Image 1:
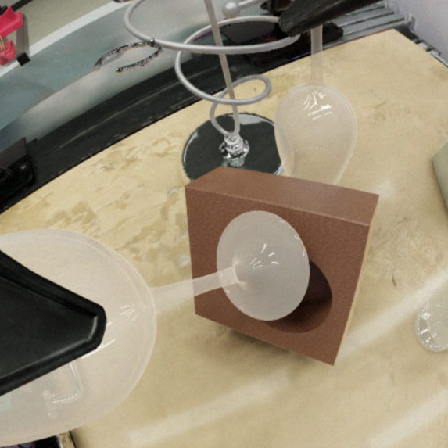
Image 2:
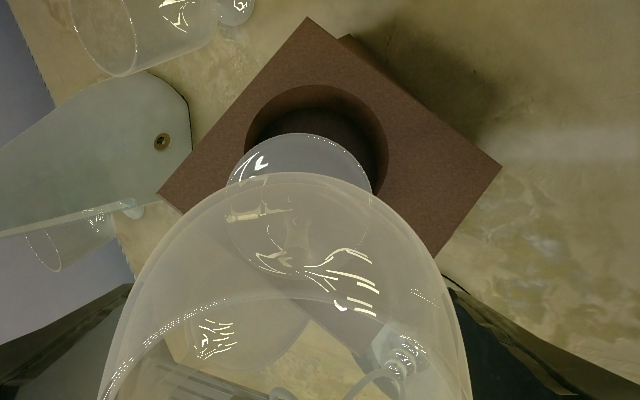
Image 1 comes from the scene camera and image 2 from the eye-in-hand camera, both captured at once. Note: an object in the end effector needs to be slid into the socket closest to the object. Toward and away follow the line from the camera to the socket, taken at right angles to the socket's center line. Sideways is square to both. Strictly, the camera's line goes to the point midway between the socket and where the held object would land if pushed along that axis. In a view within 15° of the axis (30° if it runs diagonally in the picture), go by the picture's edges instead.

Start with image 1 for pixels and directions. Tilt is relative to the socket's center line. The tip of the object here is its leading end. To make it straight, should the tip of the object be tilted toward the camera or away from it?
The tip should be tilted 10.5° toward the camera.
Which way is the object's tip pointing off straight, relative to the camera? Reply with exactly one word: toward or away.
away
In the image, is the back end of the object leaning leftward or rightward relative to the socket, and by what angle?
Leftward, 17.5°
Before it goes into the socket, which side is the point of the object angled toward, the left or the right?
It's angled toward the right.
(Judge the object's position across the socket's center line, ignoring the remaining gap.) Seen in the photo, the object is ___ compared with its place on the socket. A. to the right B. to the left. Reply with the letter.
B
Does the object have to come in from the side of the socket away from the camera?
No
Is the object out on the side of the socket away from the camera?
No
